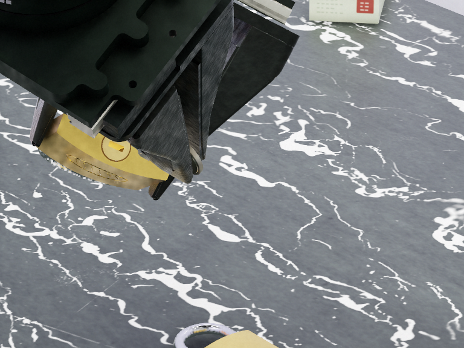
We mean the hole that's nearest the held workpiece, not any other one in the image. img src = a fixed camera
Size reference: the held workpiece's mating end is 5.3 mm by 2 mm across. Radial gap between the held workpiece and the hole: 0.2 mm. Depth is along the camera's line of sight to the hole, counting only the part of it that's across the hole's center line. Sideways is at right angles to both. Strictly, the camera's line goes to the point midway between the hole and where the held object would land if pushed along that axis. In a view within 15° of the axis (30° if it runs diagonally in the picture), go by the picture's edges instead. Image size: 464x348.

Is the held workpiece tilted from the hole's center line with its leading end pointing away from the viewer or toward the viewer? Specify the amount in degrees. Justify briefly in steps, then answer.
Leading end at [140, 153]
30 mm back along its center line: [176, 151]
If it were straight, that would be at [165, 142]
The difference has a component of 7.3 px away from the viewer
At about 2.72 px/mm, that's 7.3 / 2.72 = 2.7 mm
Its rear end leans asin(2.7 / 30) = 5° that way, so its leading end points toward the viewer
Answer: Toward, 5 deg
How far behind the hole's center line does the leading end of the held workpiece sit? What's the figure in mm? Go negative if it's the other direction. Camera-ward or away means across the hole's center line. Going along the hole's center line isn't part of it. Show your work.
Leading end at [140, 153], hole at [116, 146]
Gap along the axis ≈ 31.6 mm
Pushed straight in, it lands at [116, 162]
Its miss has a component of 6.4 px toward the viewer
Scale that way ≈ 2.49 px/mm
Offset = 6.4 / 2.49 = 2.6 mm
Answer: -2.6
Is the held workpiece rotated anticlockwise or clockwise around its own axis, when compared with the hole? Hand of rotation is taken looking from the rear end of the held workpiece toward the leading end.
Clockwise
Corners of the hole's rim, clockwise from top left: [110, 140], [124, 146], [122, 152], [107, 146]
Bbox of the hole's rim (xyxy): [107, 140, 124, 152]
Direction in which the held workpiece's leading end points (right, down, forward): [-0.48, 0.00, 0.88]
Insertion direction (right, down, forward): [-0.35, 0.10, 0.93]
